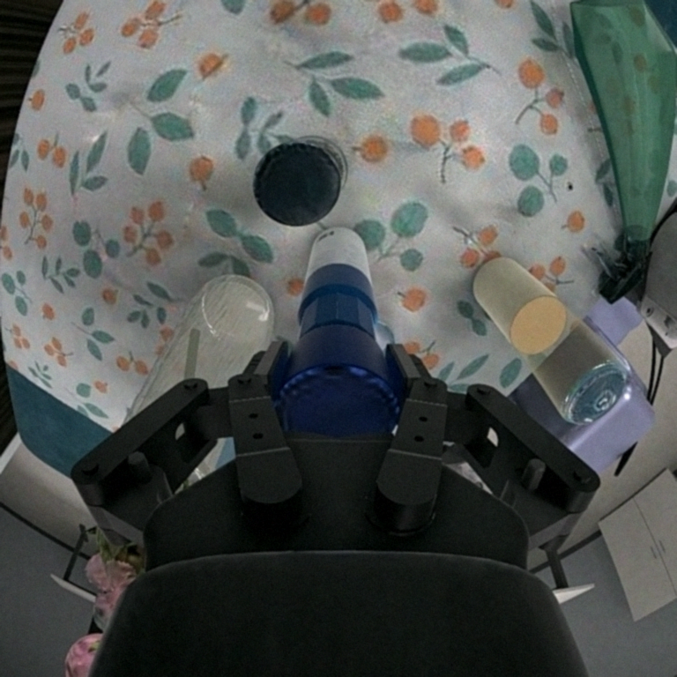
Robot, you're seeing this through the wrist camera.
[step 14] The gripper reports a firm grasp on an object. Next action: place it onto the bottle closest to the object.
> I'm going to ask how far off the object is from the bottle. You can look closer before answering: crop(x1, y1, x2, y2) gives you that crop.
crop(220, 260, 420, 460)
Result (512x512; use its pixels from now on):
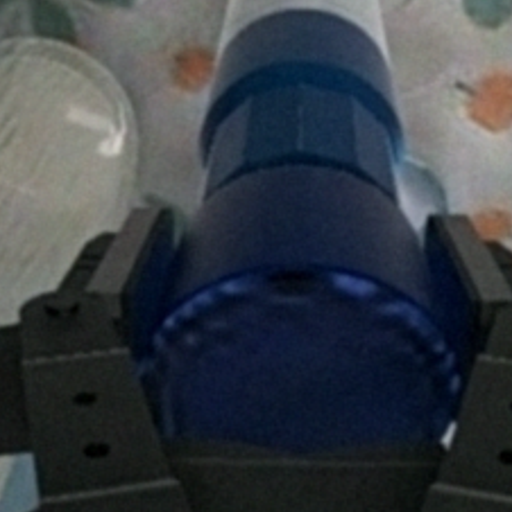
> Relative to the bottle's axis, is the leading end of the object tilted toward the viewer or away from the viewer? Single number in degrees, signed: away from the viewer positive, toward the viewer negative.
3
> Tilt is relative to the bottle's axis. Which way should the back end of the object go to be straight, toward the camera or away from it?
Away from the camera, by 3°.
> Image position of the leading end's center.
(299, 275)
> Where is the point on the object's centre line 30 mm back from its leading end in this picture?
(297, 384)
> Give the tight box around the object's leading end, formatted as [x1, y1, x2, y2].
[174, 164, 424, 370]
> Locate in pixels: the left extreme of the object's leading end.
(174, 273)
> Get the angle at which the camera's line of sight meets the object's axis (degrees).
34°
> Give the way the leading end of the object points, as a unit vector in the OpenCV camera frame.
[0.00, -0.49, 0.87]
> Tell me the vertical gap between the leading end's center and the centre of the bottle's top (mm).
9.2 mm
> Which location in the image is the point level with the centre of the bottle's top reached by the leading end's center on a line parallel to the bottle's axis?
(299, 246)
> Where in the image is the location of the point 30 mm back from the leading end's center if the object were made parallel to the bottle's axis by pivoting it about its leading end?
(296, 392)
